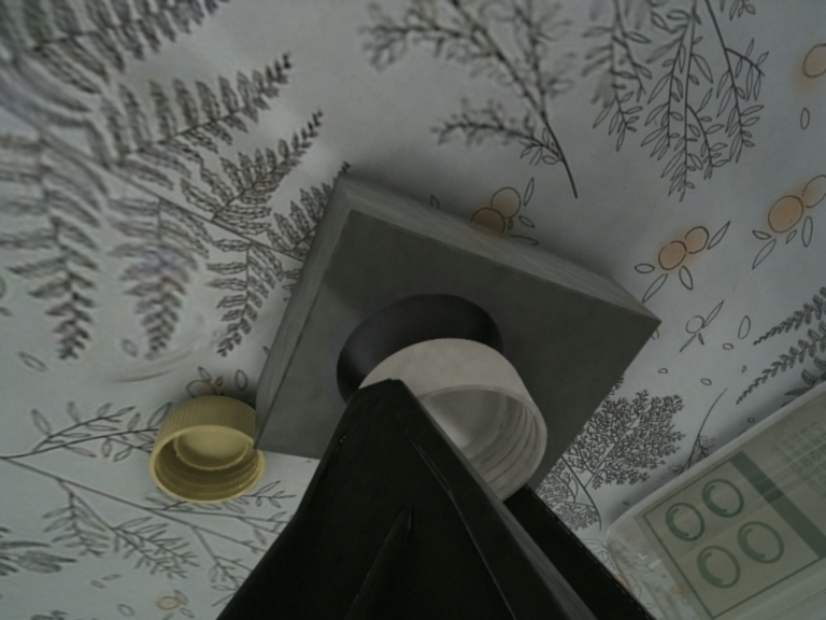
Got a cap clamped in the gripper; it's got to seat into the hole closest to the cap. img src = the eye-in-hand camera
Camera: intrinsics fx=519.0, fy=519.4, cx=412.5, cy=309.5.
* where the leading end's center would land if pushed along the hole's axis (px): (427, 382)
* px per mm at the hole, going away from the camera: 3.2

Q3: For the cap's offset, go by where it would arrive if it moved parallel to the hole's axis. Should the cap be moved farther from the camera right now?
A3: No

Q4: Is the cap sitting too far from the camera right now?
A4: Yes
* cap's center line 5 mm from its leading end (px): (440, 420)
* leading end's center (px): (435, 405)
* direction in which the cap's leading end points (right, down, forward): [-0.18, -0.53, 0.83]
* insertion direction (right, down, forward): [-0.21, -0.51, 0.83]

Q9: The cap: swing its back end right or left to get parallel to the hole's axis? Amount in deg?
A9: right, 2 degrees

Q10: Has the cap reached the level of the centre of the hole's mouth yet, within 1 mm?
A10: no
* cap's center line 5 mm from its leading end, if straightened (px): (441, 420)

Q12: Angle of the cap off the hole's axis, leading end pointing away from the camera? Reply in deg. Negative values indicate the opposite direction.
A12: -1
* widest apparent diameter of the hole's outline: 171 px
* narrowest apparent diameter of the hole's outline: 132 px
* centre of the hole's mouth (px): (422, 368)
